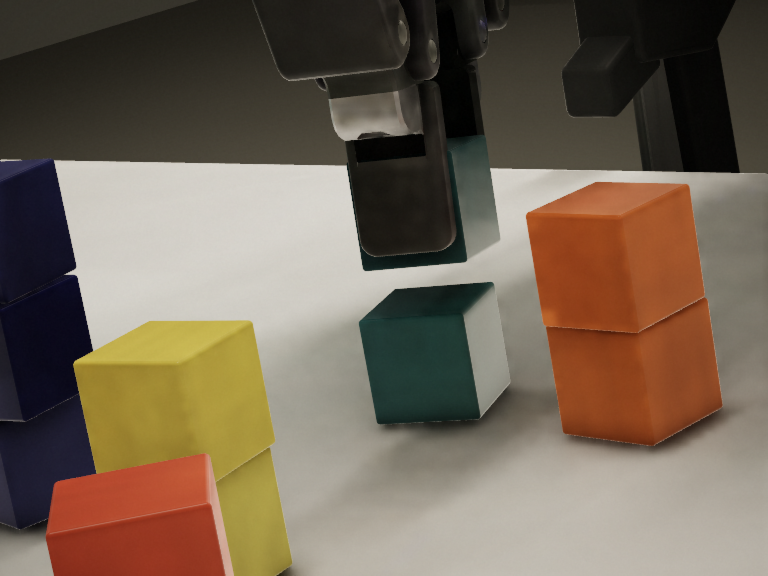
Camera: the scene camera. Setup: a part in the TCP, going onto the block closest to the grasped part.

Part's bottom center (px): (432, 256)
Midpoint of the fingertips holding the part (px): (431, 239)
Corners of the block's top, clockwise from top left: (356, 321), (393, 288), (495, 280), (462, 313)
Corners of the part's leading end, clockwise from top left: (362, 272), (401, 250), (502, 241), (466, 263)
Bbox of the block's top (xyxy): [356, 280, 495, 321]
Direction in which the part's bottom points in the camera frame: [0.15, 0.97, 0.16]
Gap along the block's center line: 9.8 mm
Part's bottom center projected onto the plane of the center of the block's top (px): (439, 297)

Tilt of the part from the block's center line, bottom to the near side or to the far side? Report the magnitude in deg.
5.1 degrees to the near side

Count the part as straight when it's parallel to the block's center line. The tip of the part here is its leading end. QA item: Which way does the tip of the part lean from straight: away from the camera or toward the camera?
The tip leans 5.1° toward the camera.

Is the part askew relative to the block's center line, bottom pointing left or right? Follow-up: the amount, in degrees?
1.2 degrees left

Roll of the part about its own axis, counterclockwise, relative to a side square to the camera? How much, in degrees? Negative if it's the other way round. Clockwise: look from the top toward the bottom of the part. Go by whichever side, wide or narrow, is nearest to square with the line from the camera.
-21.3

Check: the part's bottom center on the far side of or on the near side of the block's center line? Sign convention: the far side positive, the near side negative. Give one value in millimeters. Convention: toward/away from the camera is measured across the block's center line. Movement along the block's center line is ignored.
0.9
